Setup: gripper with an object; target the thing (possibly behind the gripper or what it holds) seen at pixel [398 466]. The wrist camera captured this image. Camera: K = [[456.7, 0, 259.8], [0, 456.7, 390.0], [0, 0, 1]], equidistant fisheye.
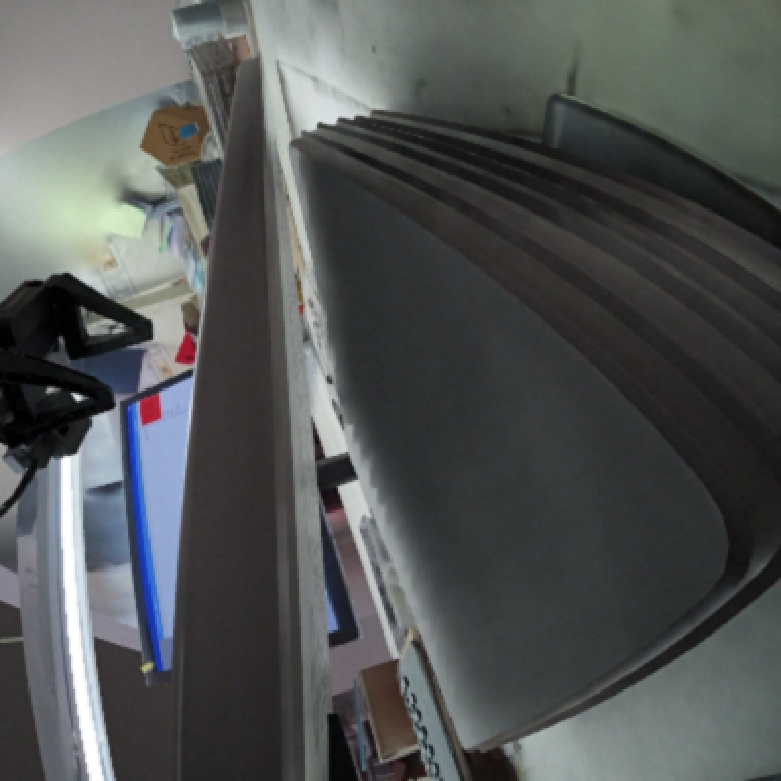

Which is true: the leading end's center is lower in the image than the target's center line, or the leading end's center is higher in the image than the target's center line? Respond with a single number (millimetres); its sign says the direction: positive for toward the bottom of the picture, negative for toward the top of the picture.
-8.0
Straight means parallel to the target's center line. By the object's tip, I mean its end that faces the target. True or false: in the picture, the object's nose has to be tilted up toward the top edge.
True
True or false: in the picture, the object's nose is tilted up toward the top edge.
False
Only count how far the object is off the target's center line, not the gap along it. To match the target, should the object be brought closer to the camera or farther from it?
Farther
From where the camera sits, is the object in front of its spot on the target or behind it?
in front
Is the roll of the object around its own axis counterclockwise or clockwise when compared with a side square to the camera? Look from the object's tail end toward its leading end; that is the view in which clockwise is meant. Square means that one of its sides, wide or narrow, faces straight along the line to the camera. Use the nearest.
counterclockwise
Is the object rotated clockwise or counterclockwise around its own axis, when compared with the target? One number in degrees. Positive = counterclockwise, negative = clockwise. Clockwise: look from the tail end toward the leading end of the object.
-12
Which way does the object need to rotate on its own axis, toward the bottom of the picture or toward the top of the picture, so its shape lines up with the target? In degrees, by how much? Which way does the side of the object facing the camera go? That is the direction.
12° up
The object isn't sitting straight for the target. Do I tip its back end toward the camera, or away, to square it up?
Toward
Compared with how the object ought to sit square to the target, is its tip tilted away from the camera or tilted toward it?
Toward it
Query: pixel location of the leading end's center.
x=314, y=470
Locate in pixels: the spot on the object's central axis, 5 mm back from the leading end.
x=299, y=471
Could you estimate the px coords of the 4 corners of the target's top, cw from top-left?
x=284, y=140, x=768, y=553, x=463, y=754, x=347, y=452
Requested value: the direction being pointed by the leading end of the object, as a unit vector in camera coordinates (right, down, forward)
[0.99, -0.10, -0.11]
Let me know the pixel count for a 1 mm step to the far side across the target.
0.5
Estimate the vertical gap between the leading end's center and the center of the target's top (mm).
32.8
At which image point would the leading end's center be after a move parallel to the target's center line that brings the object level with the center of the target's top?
x=404, y=441
